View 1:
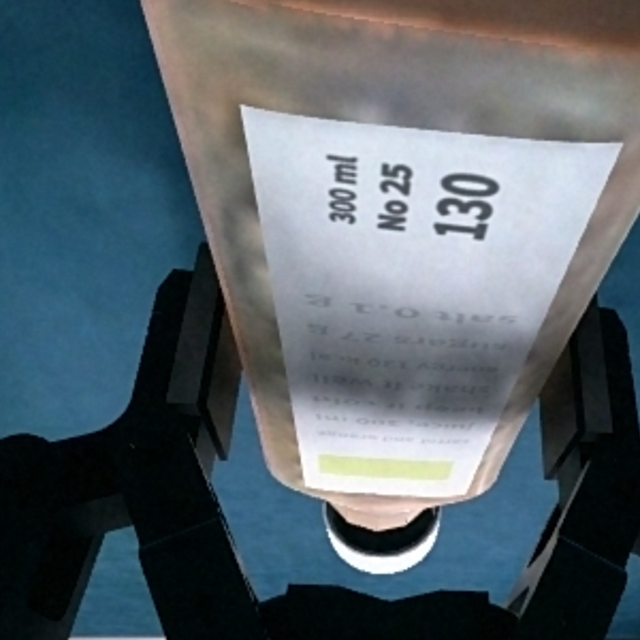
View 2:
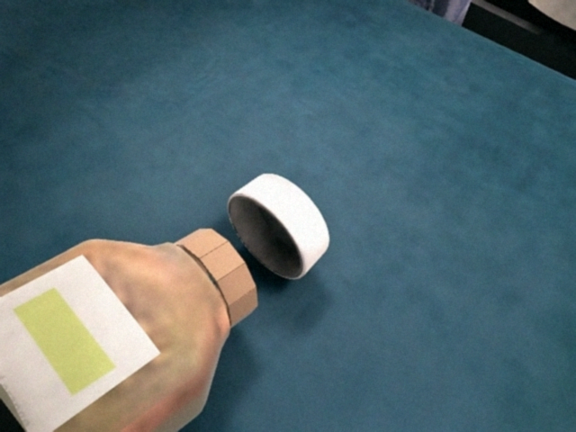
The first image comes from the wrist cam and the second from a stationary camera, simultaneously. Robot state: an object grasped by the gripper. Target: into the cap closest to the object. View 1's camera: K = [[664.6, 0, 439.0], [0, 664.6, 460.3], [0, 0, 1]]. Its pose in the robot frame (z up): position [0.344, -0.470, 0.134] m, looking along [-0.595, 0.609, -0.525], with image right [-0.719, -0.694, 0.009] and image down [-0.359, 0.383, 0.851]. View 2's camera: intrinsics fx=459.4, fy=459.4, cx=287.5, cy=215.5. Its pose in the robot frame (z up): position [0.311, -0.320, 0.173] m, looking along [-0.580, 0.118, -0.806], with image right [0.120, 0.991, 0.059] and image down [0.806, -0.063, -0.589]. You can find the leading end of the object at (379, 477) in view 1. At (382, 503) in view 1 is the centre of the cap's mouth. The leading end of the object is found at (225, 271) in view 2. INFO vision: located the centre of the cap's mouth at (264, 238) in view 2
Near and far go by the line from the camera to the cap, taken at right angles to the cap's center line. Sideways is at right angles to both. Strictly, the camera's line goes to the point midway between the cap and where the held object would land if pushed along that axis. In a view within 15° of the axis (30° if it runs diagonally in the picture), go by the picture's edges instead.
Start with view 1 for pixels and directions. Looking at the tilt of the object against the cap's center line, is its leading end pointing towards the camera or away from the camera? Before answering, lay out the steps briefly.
If it were straight, the object would be seen about 30° from end-on
It's seen about 22° from end-on
Its back end leans 30 - 22 = 8° towards the camera, so its leading end points away from the camera
Answer: Away
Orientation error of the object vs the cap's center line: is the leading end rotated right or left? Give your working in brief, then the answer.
Leading end at (379, 477)
50 mm back along its center line: (388, 404)
If it were straight, that would be at (373, 380)
The difference has a component of 13.7 px right
At about 3.92 px/mm, that's 13.7 / 3.92 = 3.5 mm
Its back end leans asin(3.5 / 50) = 4° that way, so its leading end points left
Answer: Left
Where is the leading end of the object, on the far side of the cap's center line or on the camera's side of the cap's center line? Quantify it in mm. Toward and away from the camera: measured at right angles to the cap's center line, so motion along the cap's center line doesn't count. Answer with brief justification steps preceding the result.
View 1: leading end at (379, 477), cap at (382, 503)
View 2: leading end at (225, 271), cap at (264, 238)
Let g be the gap along the axis, d the offset away from view 1's camera, and s the offset to the right in view 1
s ≈ -0.5 mm
In view 1 it looks 8.3 mm out along the axis: 0.47 g + 0.88 d = 8.3
In view 2 it looks 18.4 mm out along the axis: 0.91 g + 0.36 d + 0.2 s = 18.4
Solving: g = 21.0 mm, d = -1.8 mm
Answer: Camera's side, 1.8 mm
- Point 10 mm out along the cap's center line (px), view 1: (381, 489)
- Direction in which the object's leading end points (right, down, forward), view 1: [-0.13, 0.40, 0.91]
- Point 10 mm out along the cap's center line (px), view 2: (245, 254)
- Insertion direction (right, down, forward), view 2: [0.66, -0.58, 0.47]
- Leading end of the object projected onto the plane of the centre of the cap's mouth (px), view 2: (264, 236)
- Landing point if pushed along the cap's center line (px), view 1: (381, 507)
